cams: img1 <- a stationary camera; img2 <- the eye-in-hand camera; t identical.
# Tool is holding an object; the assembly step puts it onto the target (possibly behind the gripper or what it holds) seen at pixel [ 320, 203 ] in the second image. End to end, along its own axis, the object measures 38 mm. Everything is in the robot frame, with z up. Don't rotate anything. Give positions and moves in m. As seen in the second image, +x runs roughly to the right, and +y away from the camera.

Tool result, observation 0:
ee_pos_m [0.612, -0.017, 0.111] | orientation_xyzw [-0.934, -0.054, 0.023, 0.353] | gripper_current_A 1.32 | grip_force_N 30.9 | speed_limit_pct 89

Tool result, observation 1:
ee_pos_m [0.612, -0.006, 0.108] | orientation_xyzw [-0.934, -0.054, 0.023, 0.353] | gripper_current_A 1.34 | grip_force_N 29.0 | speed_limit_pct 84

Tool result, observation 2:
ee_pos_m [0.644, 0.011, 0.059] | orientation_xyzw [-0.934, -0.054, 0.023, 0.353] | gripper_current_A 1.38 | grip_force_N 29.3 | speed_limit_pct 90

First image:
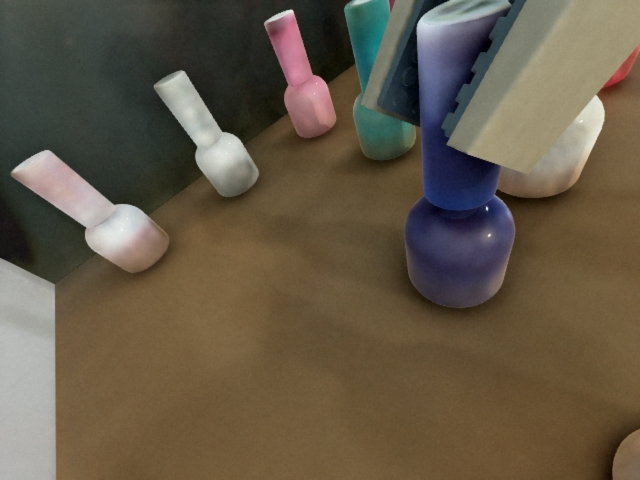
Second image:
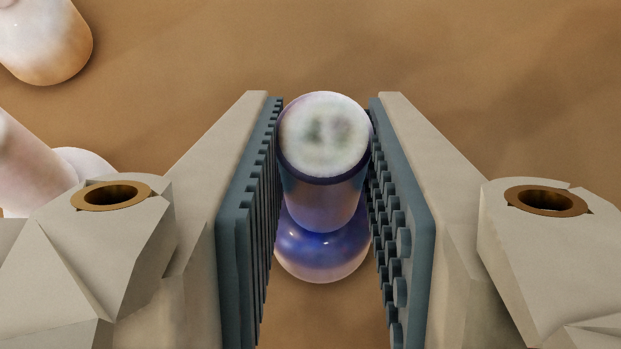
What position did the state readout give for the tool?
[0.644, 0.011, 0.059]
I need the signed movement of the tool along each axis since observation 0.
[0.032, 0.028, -0.052]
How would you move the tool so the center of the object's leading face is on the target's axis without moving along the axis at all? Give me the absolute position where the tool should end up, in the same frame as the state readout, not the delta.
[0.644, 0.011, 0.059]
